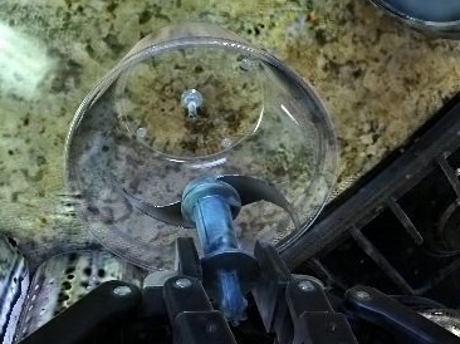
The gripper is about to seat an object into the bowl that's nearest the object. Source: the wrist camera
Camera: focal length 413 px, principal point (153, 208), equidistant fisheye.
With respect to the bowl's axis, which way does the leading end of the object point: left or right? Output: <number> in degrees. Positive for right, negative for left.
-0.6

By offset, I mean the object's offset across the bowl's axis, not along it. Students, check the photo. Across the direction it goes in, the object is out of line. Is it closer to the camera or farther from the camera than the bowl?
Farther

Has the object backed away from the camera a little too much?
Yes

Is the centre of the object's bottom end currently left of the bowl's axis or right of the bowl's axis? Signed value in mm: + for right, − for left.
1.9

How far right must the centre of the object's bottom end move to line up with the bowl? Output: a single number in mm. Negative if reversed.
-1.9
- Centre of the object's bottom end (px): (209, 195)
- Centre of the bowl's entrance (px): (202, 178)
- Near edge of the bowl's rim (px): (180, 48)
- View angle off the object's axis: 35.9 degrees
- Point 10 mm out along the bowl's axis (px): (204, 190)
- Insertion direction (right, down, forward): [0.02, -0.61, 0.79]
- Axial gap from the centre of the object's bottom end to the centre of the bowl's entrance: 2.2 mm
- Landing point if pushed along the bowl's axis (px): (208, 193)
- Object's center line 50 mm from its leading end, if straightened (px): (219, 268)
